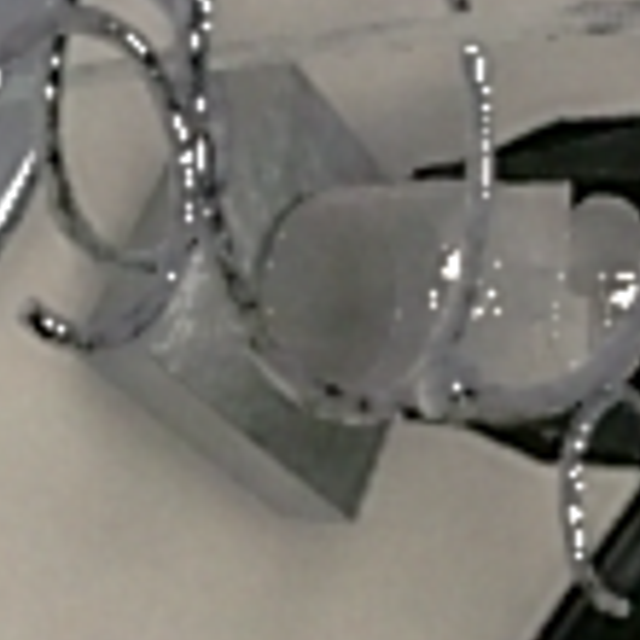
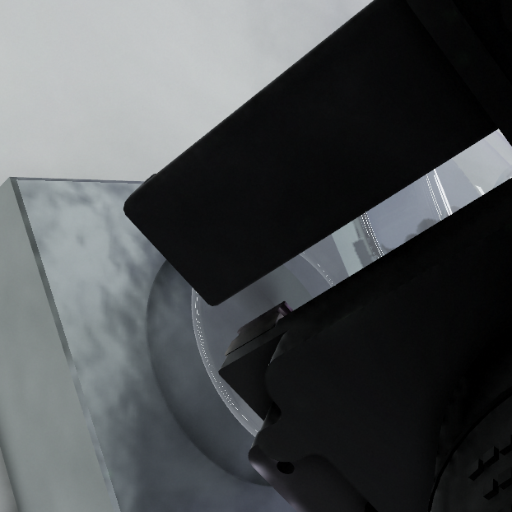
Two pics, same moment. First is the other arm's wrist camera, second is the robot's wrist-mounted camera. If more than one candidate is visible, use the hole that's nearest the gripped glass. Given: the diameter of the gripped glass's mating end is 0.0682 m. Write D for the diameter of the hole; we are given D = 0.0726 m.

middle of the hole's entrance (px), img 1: [320, 301]
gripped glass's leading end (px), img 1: [335, 294]
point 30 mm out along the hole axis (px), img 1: [385, 300]
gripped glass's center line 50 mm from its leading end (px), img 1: [446, 293]
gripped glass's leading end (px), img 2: [289, 339]
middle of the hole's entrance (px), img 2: [256, 353]
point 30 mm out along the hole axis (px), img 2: [334, 312]
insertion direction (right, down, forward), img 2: [-0.71, 0.43, 0.56]
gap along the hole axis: 9.7 mm
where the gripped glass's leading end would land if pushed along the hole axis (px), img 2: [265, 351]
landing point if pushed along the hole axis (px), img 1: [314, 294]
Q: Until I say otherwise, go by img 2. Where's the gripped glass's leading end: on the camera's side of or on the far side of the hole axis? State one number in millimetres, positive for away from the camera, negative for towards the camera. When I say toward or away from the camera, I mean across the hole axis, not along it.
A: +3.7
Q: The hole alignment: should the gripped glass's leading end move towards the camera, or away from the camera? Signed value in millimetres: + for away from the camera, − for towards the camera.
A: -3.7
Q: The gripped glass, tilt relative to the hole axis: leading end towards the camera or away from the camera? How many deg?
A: towards, 1 deg
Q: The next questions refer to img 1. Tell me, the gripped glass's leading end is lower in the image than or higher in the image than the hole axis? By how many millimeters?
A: higher, 2.1 mm
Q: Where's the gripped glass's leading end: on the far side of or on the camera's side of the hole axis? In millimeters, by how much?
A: camera's side, 3.1 mm
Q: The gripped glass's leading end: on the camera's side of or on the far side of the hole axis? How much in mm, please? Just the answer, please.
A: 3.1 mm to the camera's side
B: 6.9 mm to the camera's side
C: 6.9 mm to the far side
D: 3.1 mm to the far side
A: A
